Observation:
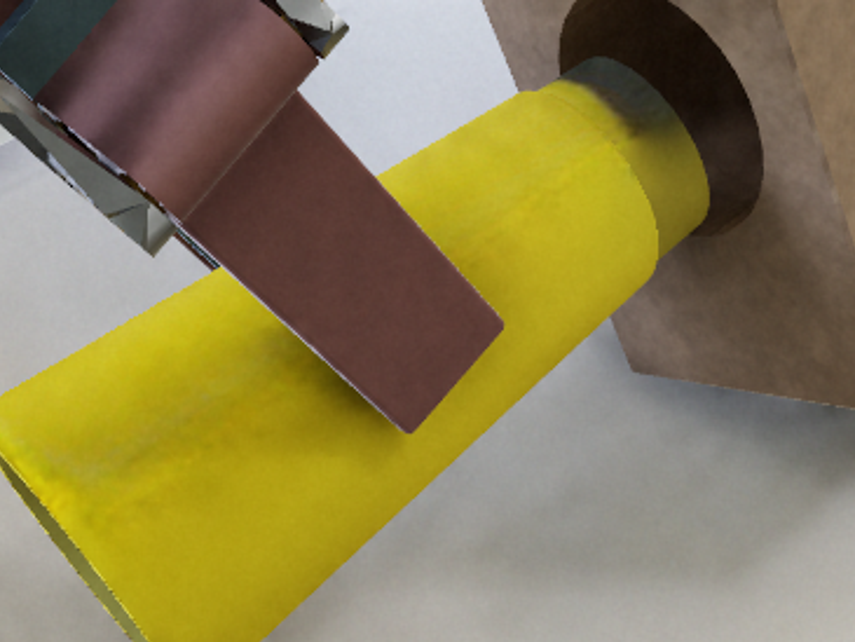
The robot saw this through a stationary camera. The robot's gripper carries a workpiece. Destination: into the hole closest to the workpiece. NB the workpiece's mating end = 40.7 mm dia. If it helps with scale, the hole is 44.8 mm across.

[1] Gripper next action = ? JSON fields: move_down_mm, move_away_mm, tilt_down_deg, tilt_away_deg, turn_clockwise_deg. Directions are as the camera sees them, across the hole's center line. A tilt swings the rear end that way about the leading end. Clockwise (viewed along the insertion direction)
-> {"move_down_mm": -2.4, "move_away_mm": -0.7, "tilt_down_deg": -1, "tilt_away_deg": -9, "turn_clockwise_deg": 0}
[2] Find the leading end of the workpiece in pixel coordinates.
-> (640, 145)
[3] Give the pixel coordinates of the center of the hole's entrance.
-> (656, 115)
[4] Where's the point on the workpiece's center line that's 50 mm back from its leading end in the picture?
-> (402, 322)
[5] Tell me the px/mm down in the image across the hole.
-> 6.2
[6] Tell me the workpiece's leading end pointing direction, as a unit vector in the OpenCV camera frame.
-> [0.77, -0.61, 0.21]
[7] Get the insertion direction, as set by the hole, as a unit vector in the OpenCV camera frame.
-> [0.73, -0.58, 0.36]
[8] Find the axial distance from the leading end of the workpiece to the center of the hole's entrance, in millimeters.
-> 5.4 mm
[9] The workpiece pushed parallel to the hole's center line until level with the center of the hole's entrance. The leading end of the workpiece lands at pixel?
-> (662, 128)
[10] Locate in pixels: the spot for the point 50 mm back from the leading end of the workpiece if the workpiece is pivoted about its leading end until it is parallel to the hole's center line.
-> (413, 307)
